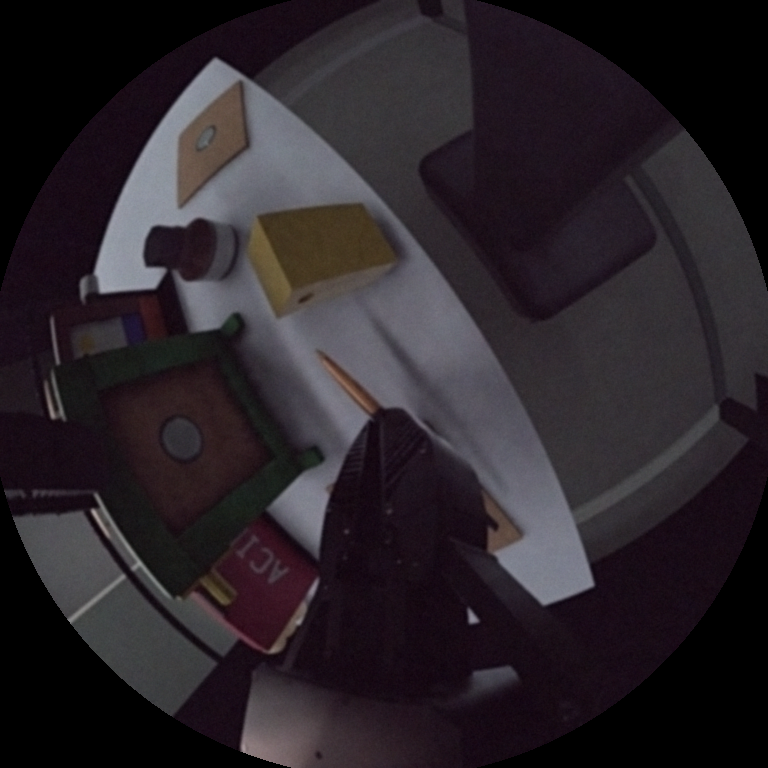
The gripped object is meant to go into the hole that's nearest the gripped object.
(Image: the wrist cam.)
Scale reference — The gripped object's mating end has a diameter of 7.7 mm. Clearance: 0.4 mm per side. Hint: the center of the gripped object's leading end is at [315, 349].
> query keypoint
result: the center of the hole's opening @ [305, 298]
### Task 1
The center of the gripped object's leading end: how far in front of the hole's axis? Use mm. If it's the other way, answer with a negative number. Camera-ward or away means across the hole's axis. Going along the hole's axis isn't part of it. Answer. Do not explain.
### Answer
-7.3

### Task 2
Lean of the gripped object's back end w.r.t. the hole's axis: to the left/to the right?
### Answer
Right

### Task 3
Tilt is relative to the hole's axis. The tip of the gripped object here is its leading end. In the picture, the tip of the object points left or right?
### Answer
left
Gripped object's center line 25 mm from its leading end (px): [351, 387]
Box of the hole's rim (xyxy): [297, 293, 314, 303]
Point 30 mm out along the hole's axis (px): [335, 355]
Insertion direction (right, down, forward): [-0.47, -0.88, -0.10]
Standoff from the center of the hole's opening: 22.5 mm
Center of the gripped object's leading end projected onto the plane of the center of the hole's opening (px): [294, 309]
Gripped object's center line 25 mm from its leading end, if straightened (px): [340, 395]
